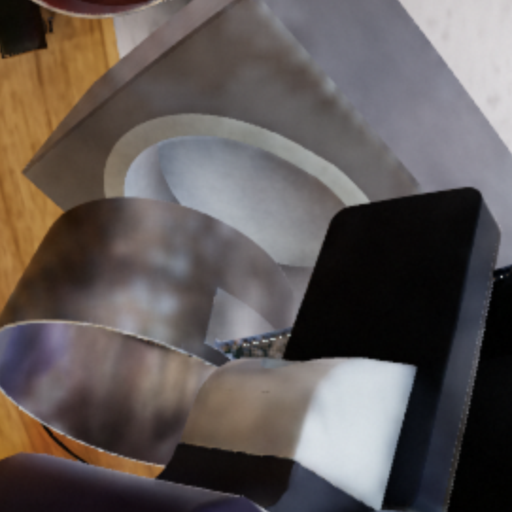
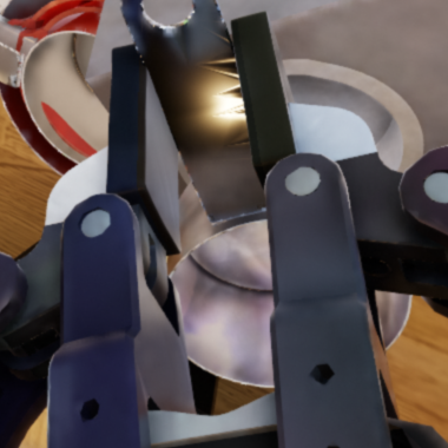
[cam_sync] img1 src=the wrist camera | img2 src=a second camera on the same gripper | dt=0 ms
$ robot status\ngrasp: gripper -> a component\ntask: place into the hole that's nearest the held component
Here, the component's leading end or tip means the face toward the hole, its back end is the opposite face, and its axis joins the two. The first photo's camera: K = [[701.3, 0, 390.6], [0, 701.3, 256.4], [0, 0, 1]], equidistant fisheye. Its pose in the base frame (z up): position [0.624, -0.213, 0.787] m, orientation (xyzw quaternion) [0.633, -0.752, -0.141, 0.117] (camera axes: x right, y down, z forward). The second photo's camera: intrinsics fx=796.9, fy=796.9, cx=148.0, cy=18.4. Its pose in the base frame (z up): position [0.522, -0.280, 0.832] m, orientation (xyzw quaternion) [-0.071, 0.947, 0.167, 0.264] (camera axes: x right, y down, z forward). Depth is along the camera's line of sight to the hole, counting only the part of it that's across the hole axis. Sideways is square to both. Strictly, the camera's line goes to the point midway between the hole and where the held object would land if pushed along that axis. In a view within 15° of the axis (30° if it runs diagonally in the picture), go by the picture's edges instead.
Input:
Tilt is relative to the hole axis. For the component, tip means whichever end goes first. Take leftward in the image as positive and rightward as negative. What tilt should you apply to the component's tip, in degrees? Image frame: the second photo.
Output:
-4.5°
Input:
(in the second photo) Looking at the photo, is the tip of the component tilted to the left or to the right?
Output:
To the left.
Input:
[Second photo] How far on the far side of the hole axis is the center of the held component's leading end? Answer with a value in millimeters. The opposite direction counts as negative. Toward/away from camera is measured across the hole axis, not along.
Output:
+7
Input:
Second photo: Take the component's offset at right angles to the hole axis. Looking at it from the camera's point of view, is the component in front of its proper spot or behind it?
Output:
behind
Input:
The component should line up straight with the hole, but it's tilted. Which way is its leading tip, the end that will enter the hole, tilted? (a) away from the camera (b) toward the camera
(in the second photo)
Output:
a
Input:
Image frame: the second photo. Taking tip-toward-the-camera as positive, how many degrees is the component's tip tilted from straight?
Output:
-8.3 degrees
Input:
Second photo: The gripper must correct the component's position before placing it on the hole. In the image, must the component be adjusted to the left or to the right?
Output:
To the right
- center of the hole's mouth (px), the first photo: (242, 238)
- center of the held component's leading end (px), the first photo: (167, 283)
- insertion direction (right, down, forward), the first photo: [0.23, -0.74, 0.63]
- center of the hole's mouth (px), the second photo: (294, 152)
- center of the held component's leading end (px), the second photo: (273, 222)
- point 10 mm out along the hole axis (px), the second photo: (296, 181)
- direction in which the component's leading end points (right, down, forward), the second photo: [0.05, -0.49, 0.87]
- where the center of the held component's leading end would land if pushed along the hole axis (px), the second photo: (272, 170)
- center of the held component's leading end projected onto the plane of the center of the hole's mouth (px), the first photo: (202, 219)
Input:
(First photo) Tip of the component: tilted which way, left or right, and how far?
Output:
9.0° to the left
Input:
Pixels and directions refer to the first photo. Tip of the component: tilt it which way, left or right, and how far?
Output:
9.0° to the right
